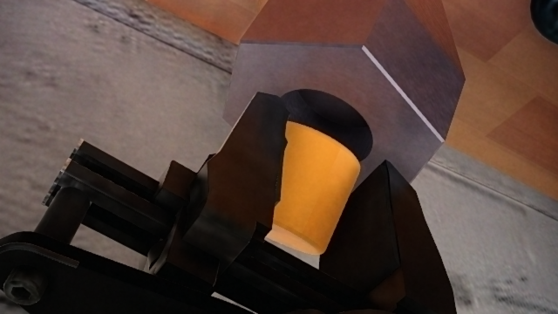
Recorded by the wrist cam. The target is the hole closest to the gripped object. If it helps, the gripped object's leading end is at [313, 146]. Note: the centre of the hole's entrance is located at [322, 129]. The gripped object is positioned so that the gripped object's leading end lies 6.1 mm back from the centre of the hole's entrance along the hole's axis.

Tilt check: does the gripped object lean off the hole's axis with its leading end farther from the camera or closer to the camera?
closer
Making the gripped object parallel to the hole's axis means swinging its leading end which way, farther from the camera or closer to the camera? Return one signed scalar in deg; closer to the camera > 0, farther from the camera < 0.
-19
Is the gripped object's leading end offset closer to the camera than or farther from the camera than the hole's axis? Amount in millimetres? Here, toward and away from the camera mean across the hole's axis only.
farther, 0.4 mm
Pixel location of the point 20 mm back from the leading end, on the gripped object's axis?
[281, 214]
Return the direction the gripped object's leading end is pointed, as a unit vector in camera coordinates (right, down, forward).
[0.42, -0.87, 0.27]
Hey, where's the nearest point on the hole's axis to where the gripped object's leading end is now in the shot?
[314, 145]
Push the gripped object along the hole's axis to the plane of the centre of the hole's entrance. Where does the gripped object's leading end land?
[321, 129]
